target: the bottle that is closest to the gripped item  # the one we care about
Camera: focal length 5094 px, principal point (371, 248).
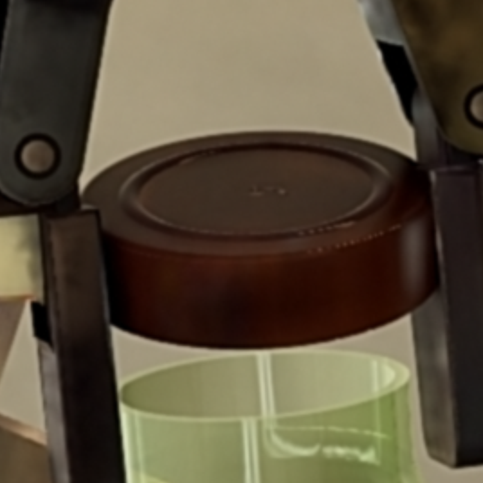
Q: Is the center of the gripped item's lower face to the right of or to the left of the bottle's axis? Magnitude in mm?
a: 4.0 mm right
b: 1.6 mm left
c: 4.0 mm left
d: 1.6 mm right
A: d

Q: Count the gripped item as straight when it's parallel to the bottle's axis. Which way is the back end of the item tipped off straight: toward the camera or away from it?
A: The back end is tipped toward the camera.

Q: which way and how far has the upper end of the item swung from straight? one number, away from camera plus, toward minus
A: -10°

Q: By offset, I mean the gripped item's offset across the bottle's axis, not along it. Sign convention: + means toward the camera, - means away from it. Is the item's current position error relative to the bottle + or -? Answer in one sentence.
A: The error is -.

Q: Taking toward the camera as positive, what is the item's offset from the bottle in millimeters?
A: -8.2 mm

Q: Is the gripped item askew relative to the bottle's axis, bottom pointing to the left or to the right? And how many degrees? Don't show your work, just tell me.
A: 1° left
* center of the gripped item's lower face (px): (260, 281)
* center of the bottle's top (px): (255, 384)
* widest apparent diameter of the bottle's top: 308 px
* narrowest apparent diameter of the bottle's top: 69 px
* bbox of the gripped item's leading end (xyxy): [81, 215, 440, 350]
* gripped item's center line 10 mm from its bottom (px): (256, 206)
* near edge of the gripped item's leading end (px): (265, 351)
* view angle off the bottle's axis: 77°
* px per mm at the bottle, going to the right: 8.0
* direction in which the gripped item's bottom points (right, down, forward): [0.04, 0.93, 0.37]
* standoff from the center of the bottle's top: 11.3 mm
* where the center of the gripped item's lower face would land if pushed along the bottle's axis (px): (267, 368)
